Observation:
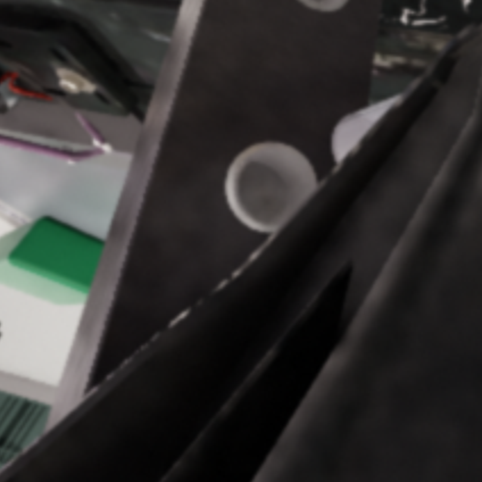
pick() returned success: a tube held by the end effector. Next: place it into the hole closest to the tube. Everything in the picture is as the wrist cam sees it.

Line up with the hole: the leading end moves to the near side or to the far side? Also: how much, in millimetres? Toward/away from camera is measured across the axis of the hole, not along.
Near side, 4.1 mm

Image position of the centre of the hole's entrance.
(274, 186)

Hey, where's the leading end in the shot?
(362, 146)

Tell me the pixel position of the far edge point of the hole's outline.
(307, 171)

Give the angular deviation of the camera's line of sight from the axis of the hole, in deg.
26°

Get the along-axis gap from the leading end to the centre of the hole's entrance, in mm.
28.1 mm

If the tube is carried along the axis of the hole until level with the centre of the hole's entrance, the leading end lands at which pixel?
(291, 178)

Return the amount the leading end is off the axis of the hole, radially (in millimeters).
4.2 mm
